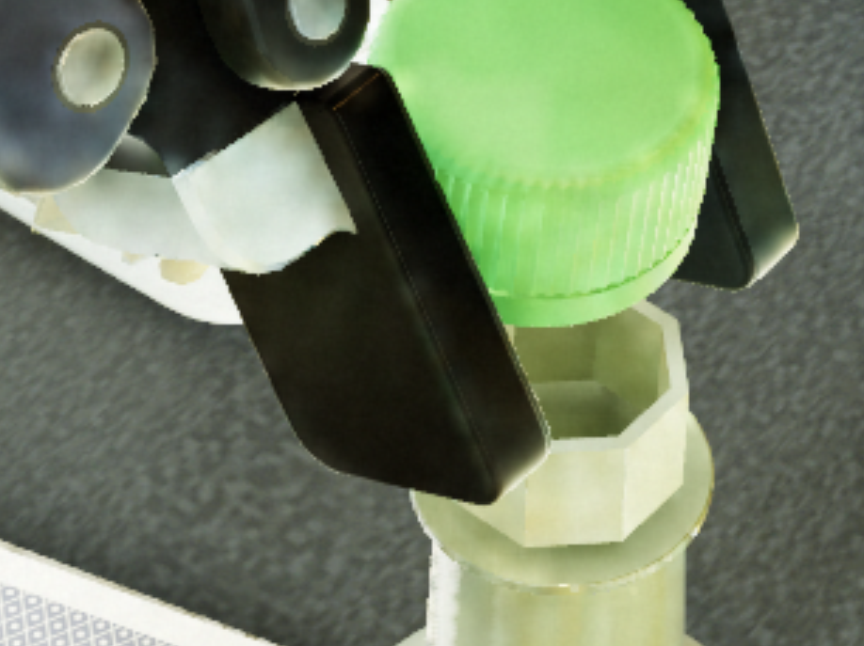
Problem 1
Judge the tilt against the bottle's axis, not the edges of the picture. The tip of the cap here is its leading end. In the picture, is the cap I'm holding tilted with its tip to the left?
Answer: Yes

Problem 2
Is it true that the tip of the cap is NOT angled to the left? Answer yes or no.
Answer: no

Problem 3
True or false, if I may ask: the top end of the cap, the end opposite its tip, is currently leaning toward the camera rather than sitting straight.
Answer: True

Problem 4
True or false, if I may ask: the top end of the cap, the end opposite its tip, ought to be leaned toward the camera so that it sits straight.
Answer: False

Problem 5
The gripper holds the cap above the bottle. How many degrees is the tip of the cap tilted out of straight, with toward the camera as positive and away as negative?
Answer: -3°

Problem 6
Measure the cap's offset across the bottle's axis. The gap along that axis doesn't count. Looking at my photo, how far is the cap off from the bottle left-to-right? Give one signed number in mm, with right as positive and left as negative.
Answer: -3 mm

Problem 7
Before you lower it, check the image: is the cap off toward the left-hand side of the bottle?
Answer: Yes

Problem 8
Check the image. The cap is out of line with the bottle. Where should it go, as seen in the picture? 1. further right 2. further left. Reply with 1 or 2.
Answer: 1

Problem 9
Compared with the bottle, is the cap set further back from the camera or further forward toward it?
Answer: Further forward
